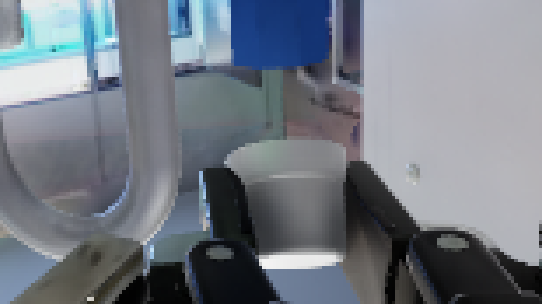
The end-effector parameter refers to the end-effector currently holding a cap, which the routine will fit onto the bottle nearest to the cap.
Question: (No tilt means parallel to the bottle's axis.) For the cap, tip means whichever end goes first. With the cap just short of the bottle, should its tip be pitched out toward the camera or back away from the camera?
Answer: Out toward the camera

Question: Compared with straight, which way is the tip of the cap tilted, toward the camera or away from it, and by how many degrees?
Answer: Away from the camera, 36°

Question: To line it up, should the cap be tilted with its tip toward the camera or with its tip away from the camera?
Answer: Tilt it 36° with its tip toward the camera.
